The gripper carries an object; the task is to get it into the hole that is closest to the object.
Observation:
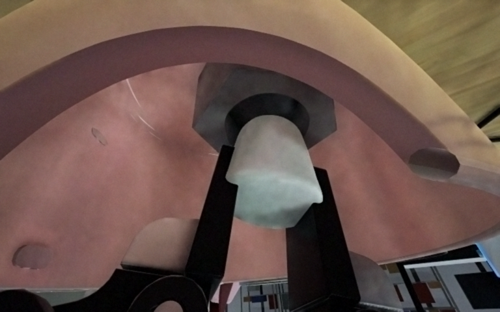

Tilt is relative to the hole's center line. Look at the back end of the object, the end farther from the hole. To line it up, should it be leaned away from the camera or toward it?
Away
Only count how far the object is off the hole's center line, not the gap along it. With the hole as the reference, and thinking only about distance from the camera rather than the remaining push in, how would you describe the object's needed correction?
Closer to the camera
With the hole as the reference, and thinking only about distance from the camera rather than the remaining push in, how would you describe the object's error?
Further from the camera than the target
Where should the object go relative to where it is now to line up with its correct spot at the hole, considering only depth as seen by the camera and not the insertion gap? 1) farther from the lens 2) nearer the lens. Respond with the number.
2
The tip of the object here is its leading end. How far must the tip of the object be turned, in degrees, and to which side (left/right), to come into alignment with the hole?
6 degrees, left
